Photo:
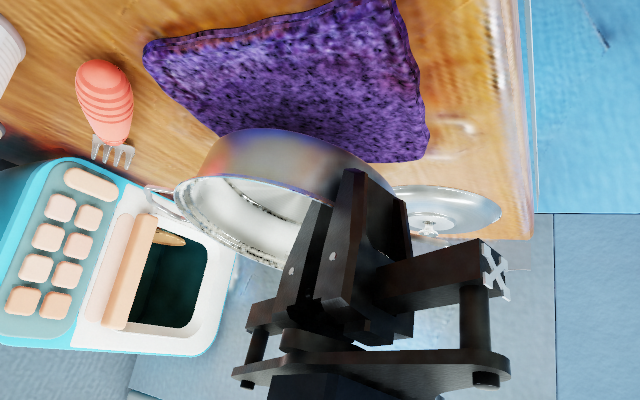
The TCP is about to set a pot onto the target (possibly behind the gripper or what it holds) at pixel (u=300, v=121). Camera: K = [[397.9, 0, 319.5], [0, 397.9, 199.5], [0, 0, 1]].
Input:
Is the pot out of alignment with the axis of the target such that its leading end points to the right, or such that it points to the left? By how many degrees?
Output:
8° right

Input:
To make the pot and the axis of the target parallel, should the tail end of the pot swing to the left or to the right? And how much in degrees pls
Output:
8° right

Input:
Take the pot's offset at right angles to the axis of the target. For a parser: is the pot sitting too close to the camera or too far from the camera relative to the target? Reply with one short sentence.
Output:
It is too far from the camera.

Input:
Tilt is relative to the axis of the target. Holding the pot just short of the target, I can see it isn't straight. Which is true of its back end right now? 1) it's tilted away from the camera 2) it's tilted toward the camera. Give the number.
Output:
2

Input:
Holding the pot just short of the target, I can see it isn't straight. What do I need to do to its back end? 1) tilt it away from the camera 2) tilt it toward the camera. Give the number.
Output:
1
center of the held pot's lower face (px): (304, 186)
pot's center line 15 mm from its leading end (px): (294, 214)
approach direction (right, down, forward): [0.17, -0.93, 0.32]
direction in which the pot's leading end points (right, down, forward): [0.29, -0.86, 0.43]
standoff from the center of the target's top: 28.0 mm
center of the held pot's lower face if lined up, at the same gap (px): (289, 175)
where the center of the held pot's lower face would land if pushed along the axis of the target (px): (314, 135)
